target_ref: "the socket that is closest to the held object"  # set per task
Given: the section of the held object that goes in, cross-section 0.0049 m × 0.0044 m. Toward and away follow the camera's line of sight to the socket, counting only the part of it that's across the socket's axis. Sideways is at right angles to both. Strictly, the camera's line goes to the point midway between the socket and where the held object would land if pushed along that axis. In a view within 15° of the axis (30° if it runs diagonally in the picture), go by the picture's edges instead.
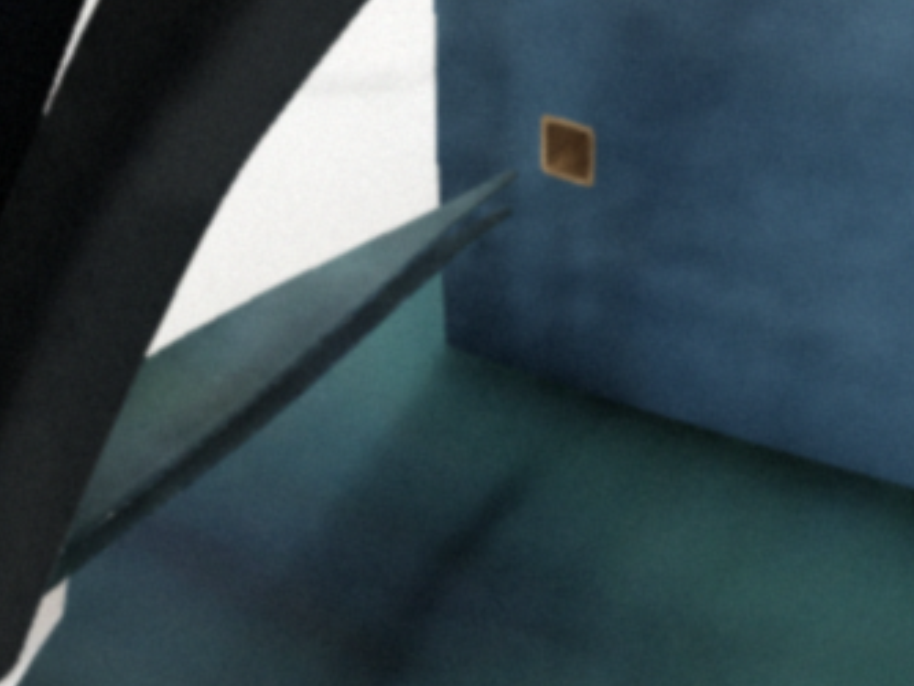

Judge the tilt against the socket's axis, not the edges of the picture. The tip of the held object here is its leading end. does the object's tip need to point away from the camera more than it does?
no

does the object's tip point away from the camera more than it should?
yes

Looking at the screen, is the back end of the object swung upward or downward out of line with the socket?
upward

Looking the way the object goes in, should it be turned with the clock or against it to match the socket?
Against it

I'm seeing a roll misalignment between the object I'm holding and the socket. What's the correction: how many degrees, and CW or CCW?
7° CCW
